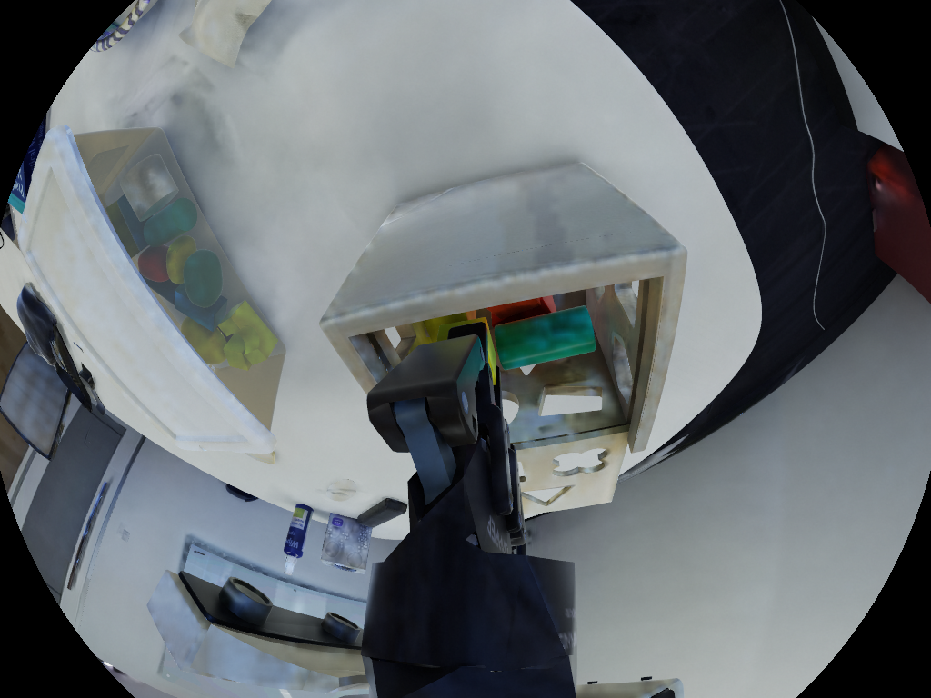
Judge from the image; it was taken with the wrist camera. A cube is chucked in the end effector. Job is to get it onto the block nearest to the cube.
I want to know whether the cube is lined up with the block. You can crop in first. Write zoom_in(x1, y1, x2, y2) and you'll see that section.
zoom_in(380, 250, 540, 410)
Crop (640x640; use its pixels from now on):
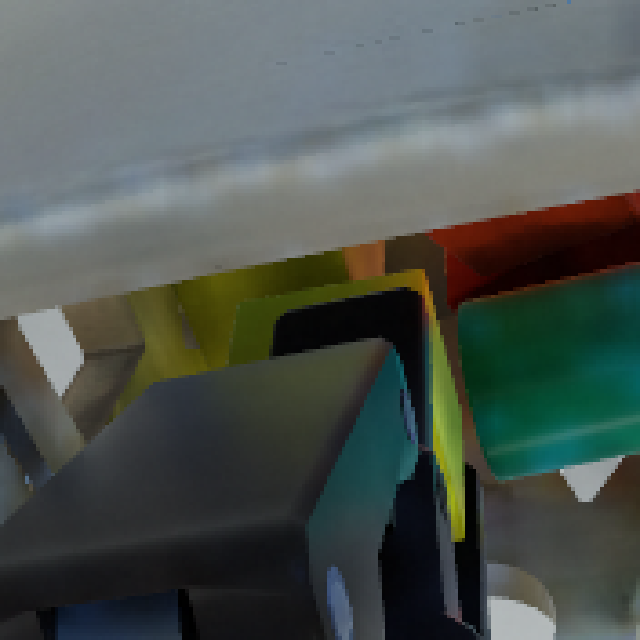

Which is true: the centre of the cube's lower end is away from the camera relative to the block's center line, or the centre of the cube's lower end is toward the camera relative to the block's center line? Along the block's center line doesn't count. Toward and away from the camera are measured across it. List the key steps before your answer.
Leading end at [352, 358], block at [276, 324]
Gap along the axis ≈ 10.4 mm
Pushed straight on, it lands at [354, 317]
Its miss has a component of 14.4 px toward the camera
Scale that way ≈ 4.65 px/mm
Offset = 14.4 / 4.65 = 3.1 mm
Answer: Toward

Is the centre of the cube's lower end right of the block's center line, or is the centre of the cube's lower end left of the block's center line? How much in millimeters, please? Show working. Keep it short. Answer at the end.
Leading end at [352, 358], block at [276, 324]
Gap along the axis ≈ 10.4 mm
Pushed straight on, it lands at [354, 317]
Its miss has a component of 77.5 px right
Scale that way ≈ 6.04 px/mm
Offset = 77.5 / 6.04 = 12.8 mm
Answer: Right, 12.8 mm

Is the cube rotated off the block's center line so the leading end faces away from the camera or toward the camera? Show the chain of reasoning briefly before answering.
If it were straight, the cube would be seen about 41° from end-on
It's seen about 38° from end-on
Its tail end leans 41 - 38 = 3° toward the camera, so its leading end points away from the camera
Answer: Away

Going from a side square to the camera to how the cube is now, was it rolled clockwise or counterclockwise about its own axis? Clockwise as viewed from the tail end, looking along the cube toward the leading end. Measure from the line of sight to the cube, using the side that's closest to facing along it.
Counterclockwise

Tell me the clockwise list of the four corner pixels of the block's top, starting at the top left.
[163, 274], [336, 238], [383, 371], [222, 401]
